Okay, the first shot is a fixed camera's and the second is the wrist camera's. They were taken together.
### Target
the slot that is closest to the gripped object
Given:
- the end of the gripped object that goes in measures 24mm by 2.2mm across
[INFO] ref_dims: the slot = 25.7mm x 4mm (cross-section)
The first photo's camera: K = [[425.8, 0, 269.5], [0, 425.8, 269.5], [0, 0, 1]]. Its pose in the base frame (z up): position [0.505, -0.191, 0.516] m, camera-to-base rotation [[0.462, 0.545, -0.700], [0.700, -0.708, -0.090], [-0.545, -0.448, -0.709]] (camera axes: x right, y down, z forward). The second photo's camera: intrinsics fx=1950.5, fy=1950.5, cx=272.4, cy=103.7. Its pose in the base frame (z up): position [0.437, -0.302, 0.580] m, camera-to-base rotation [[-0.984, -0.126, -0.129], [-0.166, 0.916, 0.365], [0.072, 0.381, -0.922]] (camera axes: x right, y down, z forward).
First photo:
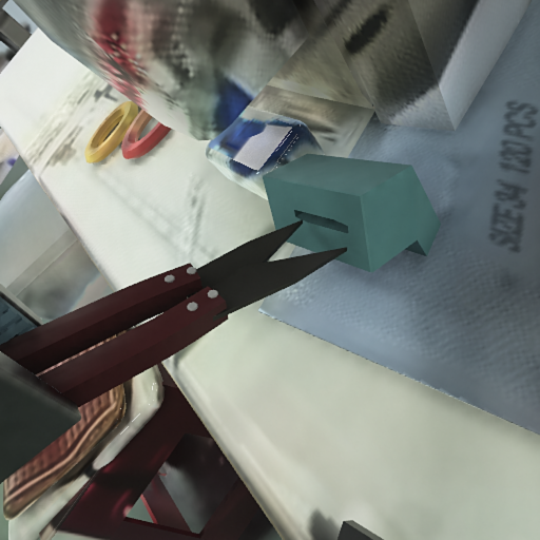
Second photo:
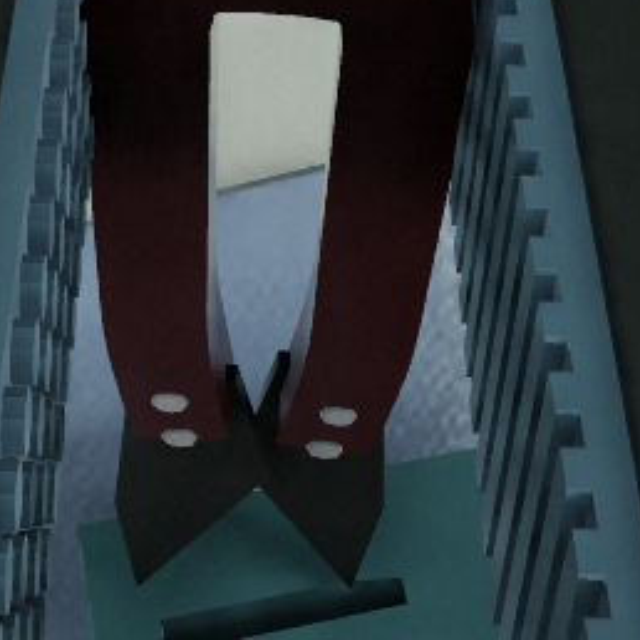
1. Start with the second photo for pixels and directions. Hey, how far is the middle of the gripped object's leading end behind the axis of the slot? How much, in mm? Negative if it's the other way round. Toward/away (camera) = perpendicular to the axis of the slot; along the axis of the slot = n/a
2.9
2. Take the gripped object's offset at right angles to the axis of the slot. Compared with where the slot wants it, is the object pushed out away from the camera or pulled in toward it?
Pushed out
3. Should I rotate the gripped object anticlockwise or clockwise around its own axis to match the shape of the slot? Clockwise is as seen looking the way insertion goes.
anticlockwise
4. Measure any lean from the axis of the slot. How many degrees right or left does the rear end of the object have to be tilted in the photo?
4° left.
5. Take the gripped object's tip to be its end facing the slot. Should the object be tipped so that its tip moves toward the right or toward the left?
Its tip should move toward the right.
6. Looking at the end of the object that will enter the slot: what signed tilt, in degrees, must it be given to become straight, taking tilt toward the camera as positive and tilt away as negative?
3°
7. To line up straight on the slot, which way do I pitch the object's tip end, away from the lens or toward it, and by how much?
Toward the lens, 3°
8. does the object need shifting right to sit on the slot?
yes
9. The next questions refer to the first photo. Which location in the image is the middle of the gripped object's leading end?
x=323, y=234
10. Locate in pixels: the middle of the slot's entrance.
x=319, y=221
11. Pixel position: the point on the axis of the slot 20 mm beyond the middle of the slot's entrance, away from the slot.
x=274, y=248
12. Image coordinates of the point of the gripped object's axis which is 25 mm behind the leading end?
x=262, y=265
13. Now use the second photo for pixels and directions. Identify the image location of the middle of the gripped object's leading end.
x=244, y=581
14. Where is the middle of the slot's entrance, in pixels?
x=284, y=611
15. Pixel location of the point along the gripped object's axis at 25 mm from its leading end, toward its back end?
x=250, y=485
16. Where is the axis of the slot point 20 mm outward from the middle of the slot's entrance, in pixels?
x=277, y=531
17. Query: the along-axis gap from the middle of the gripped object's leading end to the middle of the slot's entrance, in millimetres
2.3
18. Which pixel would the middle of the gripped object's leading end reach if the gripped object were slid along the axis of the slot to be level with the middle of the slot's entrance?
x=245, y=589
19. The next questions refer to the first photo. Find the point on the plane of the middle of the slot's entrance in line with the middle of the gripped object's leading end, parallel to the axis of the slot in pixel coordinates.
x=328, y=231
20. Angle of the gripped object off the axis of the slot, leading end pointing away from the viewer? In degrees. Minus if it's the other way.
-1
